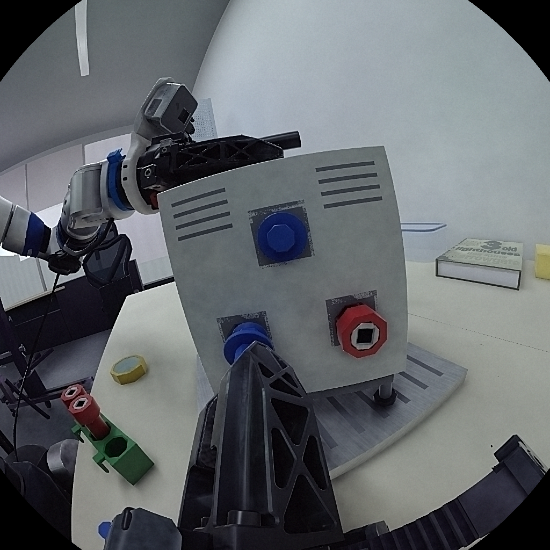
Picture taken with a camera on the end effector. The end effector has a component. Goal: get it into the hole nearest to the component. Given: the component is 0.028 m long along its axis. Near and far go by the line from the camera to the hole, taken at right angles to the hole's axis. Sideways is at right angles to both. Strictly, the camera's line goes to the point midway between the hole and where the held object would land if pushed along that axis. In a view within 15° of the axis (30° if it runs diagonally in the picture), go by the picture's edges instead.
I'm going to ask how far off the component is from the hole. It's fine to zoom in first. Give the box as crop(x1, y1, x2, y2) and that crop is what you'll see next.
crop(210, 280, 310, 380)
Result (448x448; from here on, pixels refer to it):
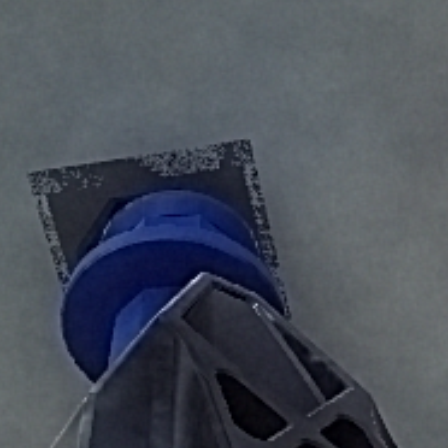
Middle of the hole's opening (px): (167, 269)
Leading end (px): (179, 249)
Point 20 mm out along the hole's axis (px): (133, 358)
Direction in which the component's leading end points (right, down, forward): [-0.05, -0.31, 0.95]
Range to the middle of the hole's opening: 12.5 cm
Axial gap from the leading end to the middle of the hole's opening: 3.6 mm
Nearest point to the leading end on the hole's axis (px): (161, 283)
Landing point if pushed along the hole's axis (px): (184, 236)
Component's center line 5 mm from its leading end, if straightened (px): (172, 269)
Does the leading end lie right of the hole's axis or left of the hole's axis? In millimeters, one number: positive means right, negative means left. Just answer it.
0.6
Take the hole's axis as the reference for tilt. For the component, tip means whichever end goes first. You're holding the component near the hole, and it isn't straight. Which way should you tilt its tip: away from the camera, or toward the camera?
away
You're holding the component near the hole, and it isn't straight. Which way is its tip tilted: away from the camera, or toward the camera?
toward
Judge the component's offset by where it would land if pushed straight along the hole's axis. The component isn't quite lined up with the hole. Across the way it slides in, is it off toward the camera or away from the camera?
toward
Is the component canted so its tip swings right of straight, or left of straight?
Left
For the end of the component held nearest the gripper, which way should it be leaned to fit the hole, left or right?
left
